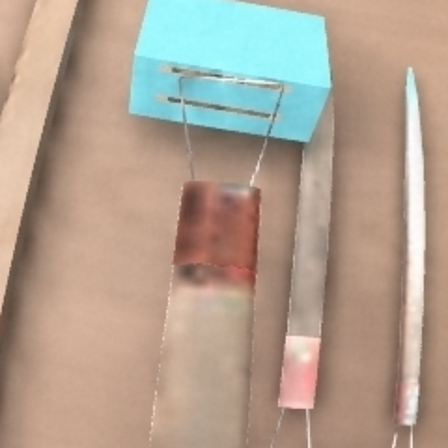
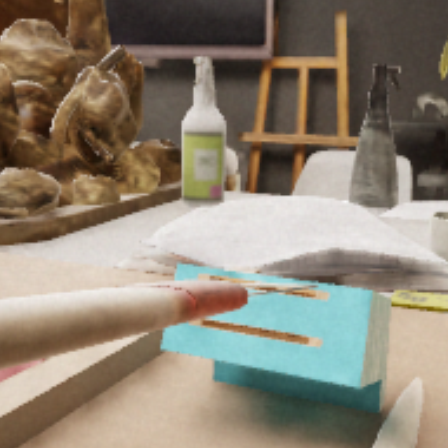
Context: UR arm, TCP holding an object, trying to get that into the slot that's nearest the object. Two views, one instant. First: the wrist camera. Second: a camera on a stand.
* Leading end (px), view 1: (231, 78)
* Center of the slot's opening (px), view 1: (226, 78)
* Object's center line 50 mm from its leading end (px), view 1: (222, 191)
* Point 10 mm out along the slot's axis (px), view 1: (224, 96)
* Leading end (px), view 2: (266, 285)
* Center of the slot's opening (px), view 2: (260, 286)
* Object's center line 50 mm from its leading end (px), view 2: (203, 296)
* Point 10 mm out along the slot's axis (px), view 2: (250, 283)
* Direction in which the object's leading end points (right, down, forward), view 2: [0.29, 0.06, 0.95]
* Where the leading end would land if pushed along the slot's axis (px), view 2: (266, 285)
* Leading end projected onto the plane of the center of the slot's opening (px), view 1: (231, 78)

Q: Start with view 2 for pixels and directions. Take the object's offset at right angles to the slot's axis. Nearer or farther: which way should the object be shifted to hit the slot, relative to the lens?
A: Farther

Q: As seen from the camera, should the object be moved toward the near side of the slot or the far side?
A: far

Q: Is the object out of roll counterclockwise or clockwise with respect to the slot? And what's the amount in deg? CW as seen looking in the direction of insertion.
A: Counterclockwise, 7°

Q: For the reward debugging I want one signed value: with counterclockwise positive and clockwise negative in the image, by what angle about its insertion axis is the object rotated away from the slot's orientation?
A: 7°

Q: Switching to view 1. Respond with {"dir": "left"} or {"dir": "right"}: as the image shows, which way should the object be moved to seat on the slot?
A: {"dir": "left"}

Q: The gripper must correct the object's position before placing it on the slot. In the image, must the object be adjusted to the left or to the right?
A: To the left
